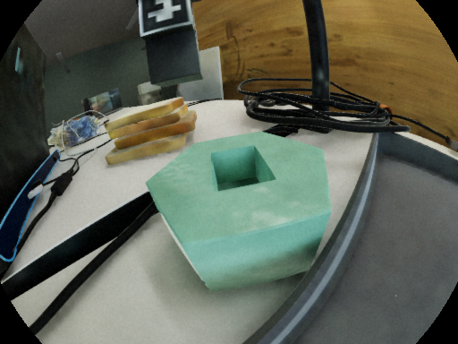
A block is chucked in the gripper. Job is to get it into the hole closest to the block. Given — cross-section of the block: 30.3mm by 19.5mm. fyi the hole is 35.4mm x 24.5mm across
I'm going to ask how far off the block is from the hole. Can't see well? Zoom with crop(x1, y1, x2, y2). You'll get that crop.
crop(40, 0, 310, 270)
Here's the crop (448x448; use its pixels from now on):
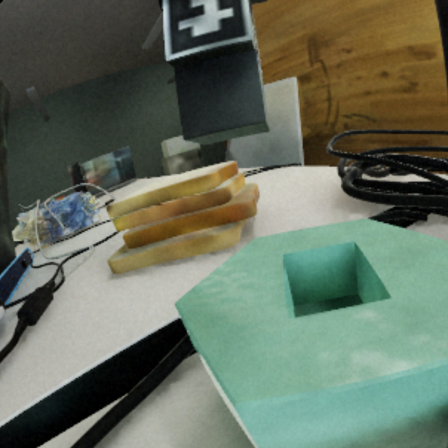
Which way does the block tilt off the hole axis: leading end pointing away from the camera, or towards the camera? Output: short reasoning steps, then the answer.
Leading end at (231, 134)
30 mm back along its center line: (217, 34)
If it were straight, that would be at (212, 30)
The difference has a component of 4.3 px away from the camera
At about 1.3 px/mm, that's 4.3 / 1.3 = 3.3 mm
Its back end leans asin(3.3 / 30) = 6° that way, so its leading end points towards the camera
Answer: towards
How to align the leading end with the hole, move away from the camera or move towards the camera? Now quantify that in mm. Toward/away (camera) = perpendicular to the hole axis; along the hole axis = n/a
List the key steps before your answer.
Leading end at (231, 134), hole at (327, 272)
Gap along the axis ≈ 40.4 mm
Pushed straight in, it lands at (262, 271)
Its miss has a component of 13.4 px away from the camera
Scale that way ≈ 1.62 px/mm
Offset = 13.4 / 1.62 = 8.3 mm
Answer: towards, 8.3 mm
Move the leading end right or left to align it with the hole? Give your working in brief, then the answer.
Leading end at (231, 134), hole at (327, 272)
Gap along the axis ≈ 40.4 mm
Pushed straight in, it lands at (262, 271)
Its miss has a component of 64.3 px left
Scale that way ≈ 3.49 px/mm
Offset = 64.3 / 3.49 = 18.4 mm
Answer: right
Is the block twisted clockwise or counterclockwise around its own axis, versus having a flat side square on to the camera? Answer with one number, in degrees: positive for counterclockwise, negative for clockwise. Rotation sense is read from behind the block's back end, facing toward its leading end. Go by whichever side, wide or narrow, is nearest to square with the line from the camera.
-9
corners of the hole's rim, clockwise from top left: (282, 254), (354, 241), (392, 298), (287, 319)
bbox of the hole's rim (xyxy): [282, 241, 392, 319]
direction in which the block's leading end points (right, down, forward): [0.13, 0.90, 0.41]
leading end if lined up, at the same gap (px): (306, 119)
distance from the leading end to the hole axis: 20.2 mm
